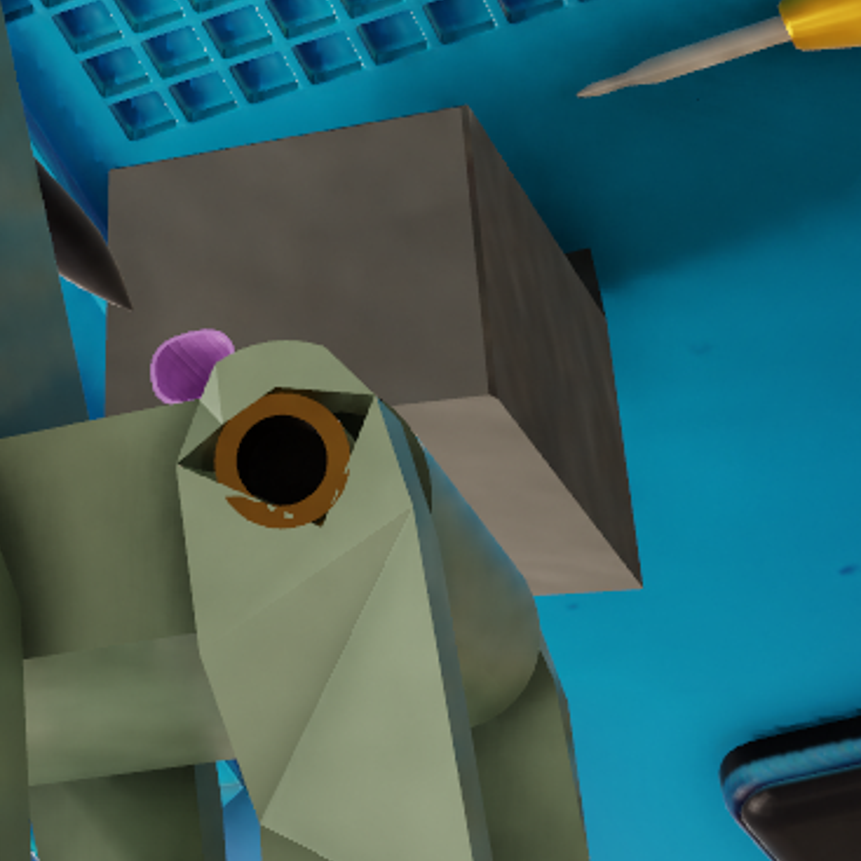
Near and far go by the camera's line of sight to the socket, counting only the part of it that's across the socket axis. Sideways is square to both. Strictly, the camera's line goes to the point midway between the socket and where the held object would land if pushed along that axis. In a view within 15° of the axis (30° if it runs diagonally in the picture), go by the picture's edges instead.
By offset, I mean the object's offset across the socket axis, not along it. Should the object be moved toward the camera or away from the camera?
away from the camera

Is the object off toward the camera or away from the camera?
toward the camera

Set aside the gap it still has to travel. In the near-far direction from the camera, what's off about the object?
It's too near the camera.

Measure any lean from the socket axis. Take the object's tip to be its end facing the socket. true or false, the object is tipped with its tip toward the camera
false
